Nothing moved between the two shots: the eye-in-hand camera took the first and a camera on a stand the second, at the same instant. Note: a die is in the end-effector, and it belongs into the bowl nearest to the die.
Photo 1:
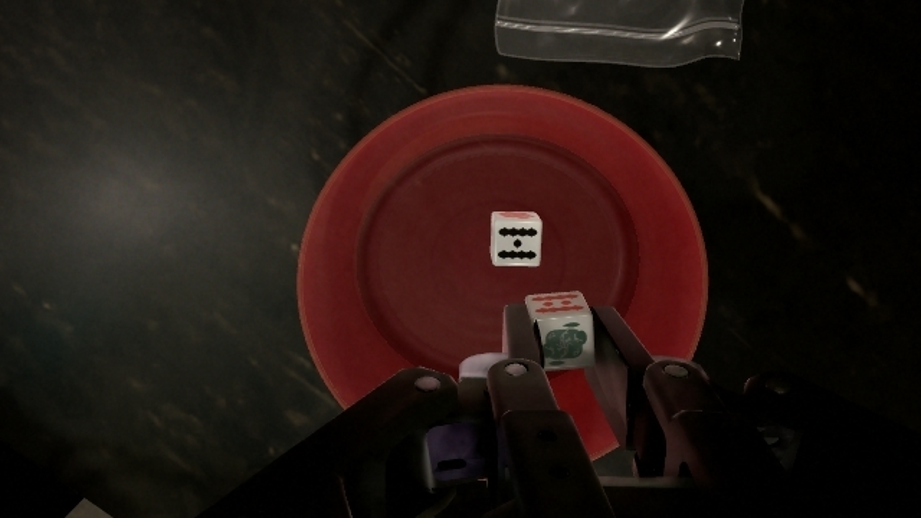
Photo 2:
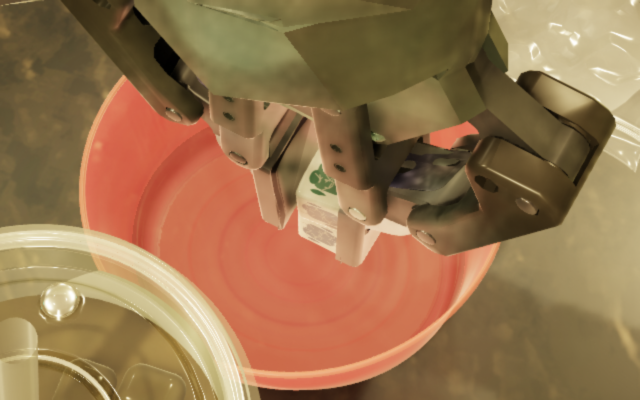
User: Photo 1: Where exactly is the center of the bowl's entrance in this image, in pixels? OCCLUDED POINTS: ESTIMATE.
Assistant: [500, 299]

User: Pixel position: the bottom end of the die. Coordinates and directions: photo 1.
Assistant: [554, 317]

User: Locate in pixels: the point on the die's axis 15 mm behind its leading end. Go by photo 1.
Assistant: [563, 341]

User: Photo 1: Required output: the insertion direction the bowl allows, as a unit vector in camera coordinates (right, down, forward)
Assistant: [0.01, -0.23, 0.97]

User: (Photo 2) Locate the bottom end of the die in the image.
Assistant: [335, 202]

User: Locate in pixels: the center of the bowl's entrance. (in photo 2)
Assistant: [293, 176]

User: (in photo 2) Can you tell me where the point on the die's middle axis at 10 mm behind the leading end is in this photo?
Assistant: [334, 186]

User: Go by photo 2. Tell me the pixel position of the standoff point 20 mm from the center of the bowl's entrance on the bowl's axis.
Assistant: [291, 138]

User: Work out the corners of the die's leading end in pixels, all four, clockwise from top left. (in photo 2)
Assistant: [318, 167], [373, 185], [351, 237], [296, 218]

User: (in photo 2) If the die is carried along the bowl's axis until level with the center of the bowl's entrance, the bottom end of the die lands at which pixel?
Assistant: [335, 210]

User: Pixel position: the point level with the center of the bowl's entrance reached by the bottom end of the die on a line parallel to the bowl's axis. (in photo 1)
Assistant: [552, 312]

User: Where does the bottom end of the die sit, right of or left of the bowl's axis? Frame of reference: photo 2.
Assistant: right

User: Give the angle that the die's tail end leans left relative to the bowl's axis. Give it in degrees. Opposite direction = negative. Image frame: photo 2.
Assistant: 1

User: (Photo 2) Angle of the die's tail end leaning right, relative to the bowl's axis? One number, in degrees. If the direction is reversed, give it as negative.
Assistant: -1

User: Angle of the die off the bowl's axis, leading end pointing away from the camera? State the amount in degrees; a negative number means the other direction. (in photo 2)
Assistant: 5

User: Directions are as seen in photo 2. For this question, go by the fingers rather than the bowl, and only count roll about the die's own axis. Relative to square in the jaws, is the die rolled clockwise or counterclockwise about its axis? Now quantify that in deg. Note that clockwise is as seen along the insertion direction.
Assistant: counterclockwise, 8°

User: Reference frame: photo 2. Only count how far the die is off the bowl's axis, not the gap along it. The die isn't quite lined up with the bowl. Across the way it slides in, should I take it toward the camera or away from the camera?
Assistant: away

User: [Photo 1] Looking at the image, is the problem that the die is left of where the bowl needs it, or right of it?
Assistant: It's right of it.

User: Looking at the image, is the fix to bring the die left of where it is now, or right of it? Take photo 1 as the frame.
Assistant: The fix is to bring it left.
